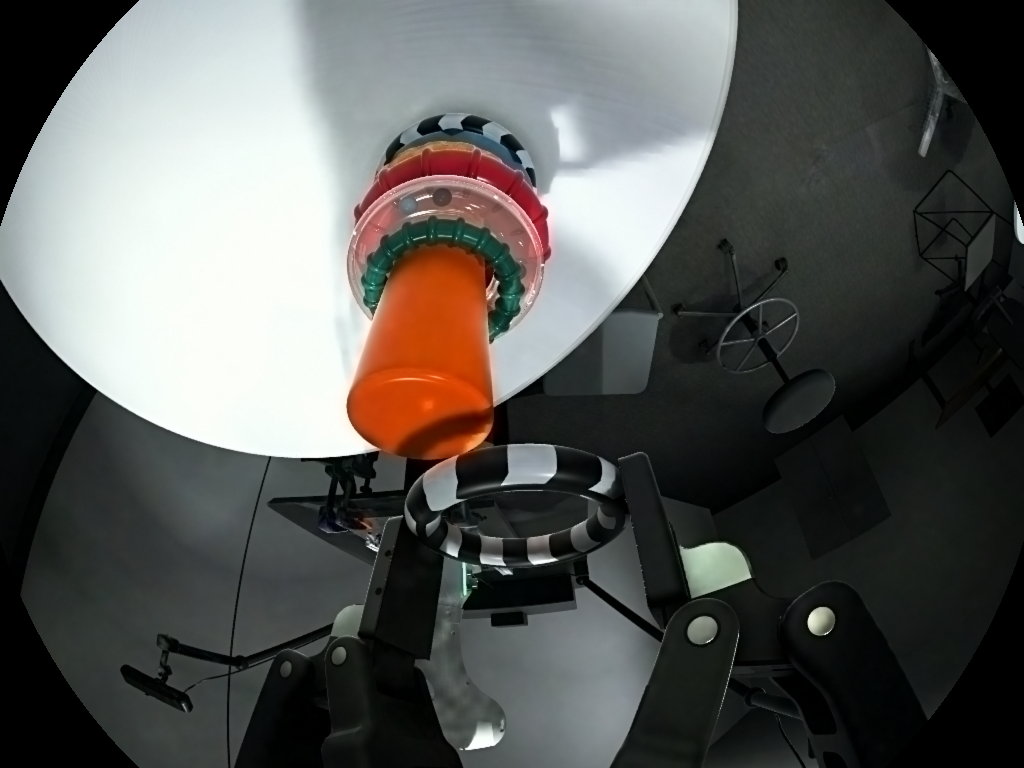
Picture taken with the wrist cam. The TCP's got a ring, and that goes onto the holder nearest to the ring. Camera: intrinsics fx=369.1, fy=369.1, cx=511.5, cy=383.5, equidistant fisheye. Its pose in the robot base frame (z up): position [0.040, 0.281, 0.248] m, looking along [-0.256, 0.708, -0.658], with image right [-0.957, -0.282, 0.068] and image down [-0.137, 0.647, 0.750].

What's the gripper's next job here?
Tilt the ring's tail end 5.1° away from the viewer, pivoting on its leading end. Shift the ring 26.7 mm to the left and 12.0 mm toward the viewer. Then slide it straight on.
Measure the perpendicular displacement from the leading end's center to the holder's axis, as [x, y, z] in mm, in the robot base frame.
[28.5, -6.7, 0.0]
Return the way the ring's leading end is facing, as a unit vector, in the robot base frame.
[-0.05, 0.08, -1.00]
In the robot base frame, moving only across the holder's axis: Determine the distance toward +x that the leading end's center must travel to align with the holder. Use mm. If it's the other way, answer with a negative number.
+28.5
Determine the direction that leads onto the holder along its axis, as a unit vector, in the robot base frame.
[0.00, 0.00, -1.00]
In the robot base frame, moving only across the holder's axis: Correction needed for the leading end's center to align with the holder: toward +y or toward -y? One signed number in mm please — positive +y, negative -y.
-6.7
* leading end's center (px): (518, 502)
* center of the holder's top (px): (418, 427)
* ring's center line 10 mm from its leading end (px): (520, 536)
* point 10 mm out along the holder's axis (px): (415, 459)
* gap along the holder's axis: 16.6 mm
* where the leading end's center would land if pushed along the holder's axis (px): (513, 451)
